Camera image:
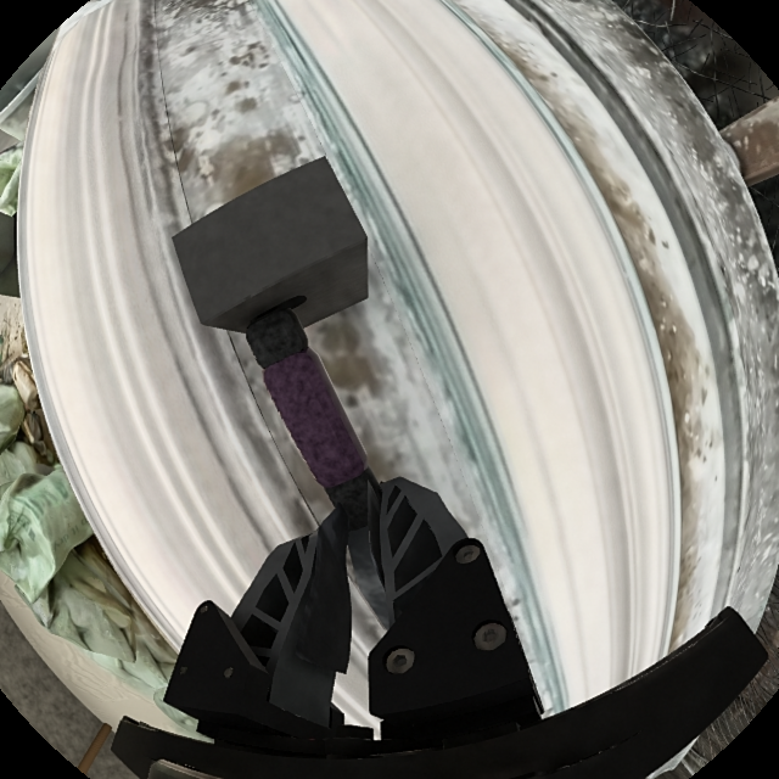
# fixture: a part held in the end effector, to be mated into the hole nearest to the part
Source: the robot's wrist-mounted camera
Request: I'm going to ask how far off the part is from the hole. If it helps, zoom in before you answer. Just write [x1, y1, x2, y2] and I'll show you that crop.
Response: [160, 270, 400, 510]
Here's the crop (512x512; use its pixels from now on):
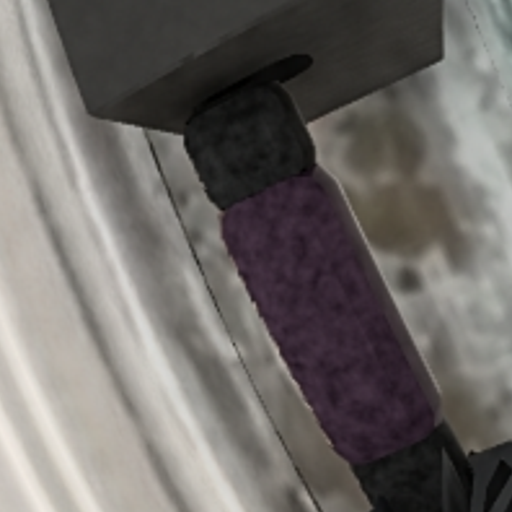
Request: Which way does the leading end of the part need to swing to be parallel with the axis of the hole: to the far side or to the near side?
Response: far side
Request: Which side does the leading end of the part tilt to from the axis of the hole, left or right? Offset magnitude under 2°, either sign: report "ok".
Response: ok
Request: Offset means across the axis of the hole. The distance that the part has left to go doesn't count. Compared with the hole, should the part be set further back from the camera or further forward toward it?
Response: Further back
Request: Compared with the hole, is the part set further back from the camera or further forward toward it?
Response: Further forward
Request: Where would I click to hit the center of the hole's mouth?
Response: (253,86)
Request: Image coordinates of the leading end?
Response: (227,96)
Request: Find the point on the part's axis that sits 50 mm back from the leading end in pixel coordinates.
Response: (365,383)
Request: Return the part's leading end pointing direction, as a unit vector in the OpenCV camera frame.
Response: [-0.40, -0.89, -0.22]
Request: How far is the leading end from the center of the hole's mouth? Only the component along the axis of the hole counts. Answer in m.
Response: 0.0009 m
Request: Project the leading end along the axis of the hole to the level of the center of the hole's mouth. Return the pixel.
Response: (225,91)
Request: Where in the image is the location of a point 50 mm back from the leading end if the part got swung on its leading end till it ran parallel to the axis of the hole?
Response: (368,393)
